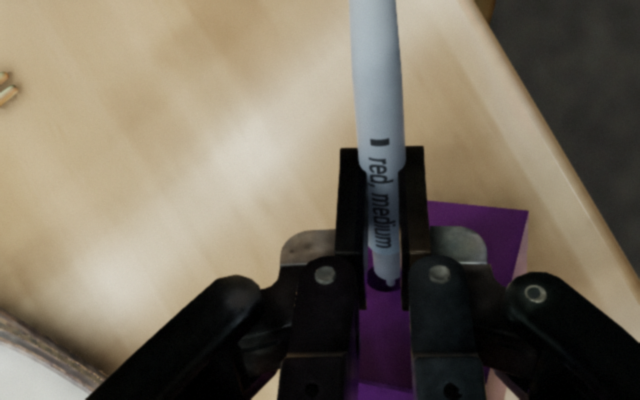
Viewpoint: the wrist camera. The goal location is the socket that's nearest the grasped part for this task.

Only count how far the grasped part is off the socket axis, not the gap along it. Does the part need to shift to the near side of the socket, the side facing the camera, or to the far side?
far
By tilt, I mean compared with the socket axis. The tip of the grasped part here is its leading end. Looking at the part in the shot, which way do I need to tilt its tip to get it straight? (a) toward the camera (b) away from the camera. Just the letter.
a
